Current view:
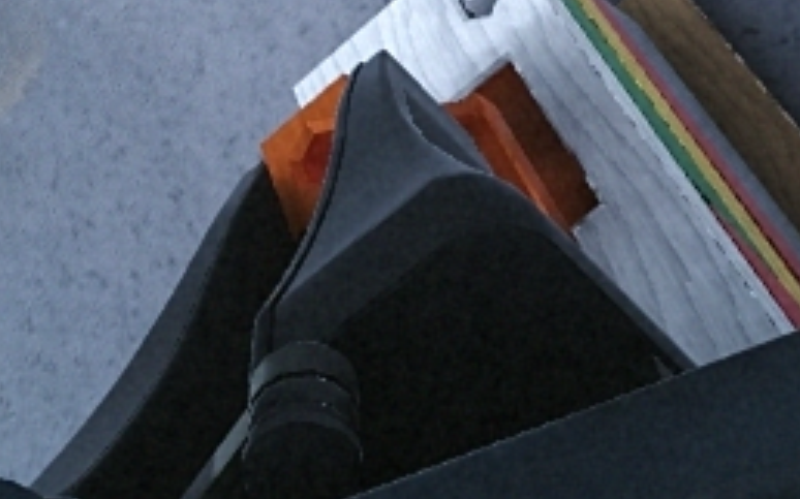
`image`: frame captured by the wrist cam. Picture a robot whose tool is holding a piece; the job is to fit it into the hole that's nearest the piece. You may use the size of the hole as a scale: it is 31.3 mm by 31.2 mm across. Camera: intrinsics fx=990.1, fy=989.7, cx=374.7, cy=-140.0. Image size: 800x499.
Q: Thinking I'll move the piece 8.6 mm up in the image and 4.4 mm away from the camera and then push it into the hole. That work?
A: Not yet. Tilt the piece's tail end 7° down in the image and 3° toward the camera, pivoting on its leading end. Roll it 2° clockwise, as seen from its tail end. Then make that move, and push it straight in.
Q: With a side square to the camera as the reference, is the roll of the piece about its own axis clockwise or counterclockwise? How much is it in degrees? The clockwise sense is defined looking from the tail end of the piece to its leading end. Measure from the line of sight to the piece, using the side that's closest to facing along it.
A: 32° clockwise
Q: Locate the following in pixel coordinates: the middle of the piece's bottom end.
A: [469, 228]
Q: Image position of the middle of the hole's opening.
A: [484, 178]
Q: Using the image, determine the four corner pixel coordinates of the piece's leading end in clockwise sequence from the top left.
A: [370, 209], [496, 104], [585, 250], [438, 366]
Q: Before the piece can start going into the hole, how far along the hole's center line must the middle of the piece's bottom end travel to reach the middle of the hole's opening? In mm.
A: 8.9 mm
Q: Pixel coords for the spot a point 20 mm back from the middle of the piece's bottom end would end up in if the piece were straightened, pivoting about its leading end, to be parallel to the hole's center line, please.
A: [403, 212]
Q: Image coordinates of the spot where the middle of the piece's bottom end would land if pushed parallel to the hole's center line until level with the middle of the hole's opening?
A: [494, 234]
